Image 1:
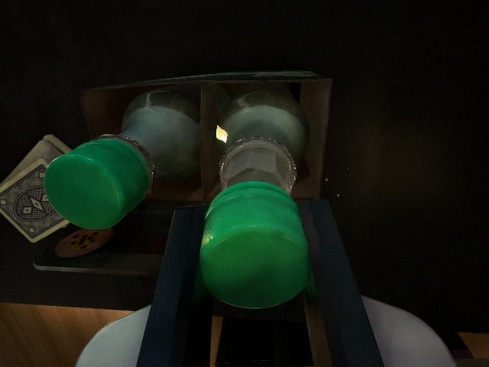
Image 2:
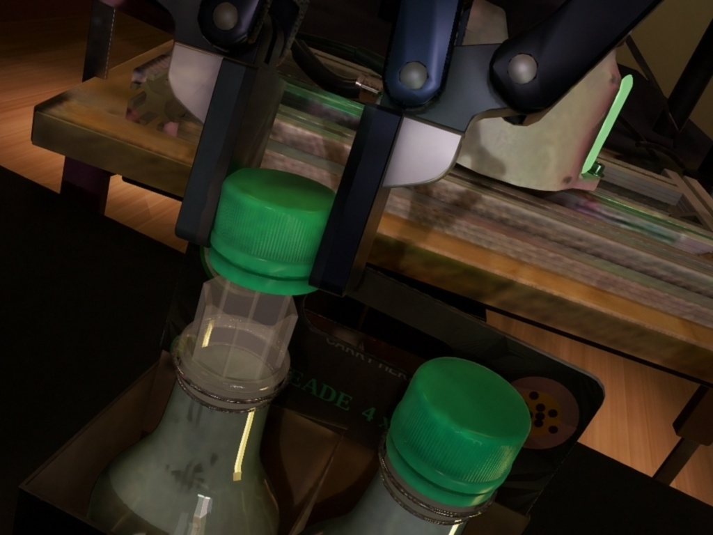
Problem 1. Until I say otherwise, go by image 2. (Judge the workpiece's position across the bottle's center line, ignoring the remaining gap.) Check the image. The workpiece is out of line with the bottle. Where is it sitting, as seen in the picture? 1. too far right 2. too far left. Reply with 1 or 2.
1
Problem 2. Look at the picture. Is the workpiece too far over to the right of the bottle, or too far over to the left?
right
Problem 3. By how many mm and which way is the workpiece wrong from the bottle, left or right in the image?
1.4 mm right
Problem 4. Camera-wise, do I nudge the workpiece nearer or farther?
nearer
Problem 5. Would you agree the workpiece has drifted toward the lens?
No
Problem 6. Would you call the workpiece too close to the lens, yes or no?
No
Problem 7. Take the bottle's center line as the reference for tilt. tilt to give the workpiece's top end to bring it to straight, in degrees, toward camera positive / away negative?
+6°
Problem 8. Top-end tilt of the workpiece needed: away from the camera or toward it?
The top end needs tilting 6° toward the camera.
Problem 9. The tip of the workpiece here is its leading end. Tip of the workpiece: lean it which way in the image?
Left
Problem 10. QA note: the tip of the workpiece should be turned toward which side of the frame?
Left
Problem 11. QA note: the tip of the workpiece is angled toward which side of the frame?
Right
